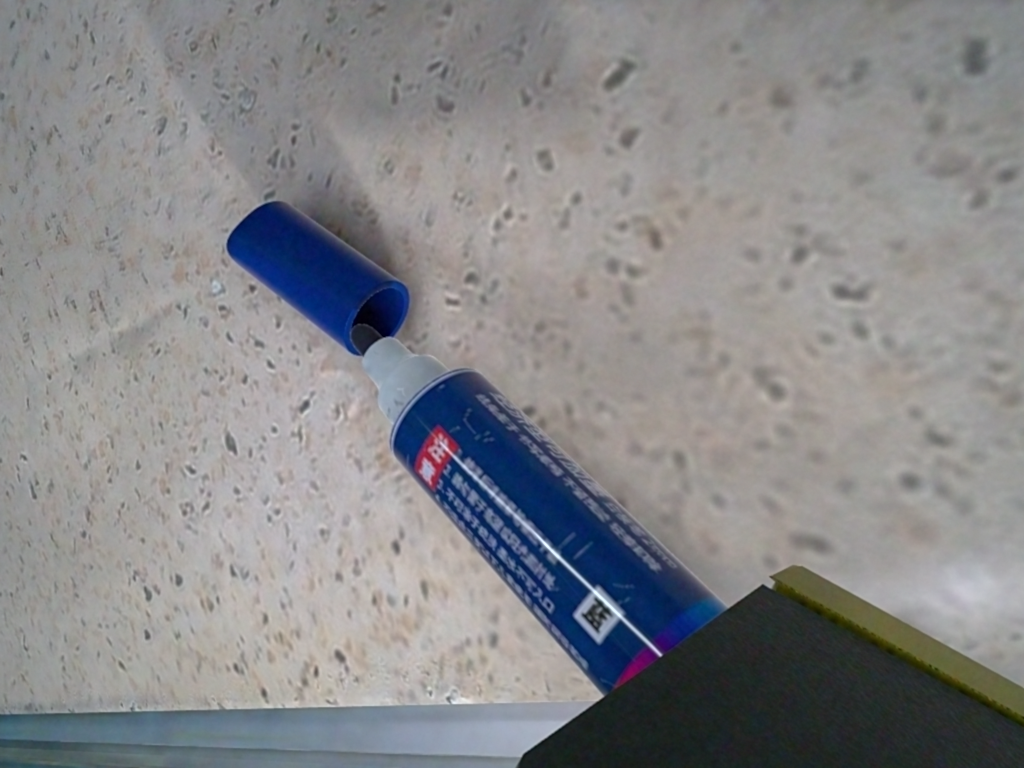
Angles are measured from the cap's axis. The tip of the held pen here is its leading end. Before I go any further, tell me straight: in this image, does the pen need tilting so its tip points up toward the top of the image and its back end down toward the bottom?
No
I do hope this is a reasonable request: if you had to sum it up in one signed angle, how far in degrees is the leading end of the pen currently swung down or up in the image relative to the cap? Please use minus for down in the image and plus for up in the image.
+7°
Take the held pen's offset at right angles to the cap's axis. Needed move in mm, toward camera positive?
-9.4 mm
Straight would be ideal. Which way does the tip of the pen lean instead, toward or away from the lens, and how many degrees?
Away from the lens, 5°
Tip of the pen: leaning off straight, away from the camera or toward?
Away
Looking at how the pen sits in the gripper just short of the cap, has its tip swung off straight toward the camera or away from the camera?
Its tip has swung 5° away from the camera.
